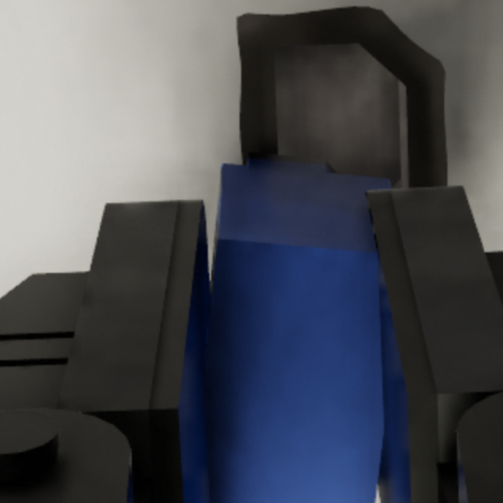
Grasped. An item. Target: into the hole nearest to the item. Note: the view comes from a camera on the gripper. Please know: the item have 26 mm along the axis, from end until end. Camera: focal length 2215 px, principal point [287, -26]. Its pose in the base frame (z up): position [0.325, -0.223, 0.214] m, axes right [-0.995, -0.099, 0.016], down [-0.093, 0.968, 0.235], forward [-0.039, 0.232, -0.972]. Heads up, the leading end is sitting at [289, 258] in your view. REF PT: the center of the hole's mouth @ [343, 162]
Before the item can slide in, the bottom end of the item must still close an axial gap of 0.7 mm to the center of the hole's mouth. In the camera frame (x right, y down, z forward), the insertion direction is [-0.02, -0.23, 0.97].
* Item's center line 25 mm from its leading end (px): [294, 389]
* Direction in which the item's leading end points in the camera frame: [-0.01, -0.22, 0.98]
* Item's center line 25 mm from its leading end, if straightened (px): [295, 395]
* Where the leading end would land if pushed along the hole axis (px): [289, 255]

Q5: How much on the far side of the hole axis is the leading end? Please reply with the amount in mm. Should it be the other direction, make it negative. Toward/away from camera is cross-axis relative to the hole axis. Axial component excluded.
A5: +7.1

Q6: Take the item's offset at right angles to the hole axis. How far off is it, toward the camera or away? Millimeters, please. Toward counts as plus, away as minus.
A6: -7.1 mm

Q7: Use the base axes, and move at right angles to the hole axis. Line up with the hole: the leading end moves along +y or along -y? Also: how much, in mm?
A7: -y, 7.9 mm

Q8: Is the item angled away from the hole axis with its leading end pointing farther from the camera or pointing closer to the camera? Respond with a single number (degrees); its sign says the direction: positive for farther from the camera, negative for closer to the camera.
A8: +1

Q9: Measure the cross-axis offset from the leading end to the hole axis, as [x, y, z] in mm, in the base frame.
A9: [-3.3, -7.9, 0.0]

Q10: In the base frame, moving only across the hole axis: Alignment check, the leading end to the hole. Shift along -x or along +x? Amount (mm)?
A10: -x, 3.3 mm

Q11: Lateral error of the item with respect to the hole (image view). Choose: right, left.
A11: Left

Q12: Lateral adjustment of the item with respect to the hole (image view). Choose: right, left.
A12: Right
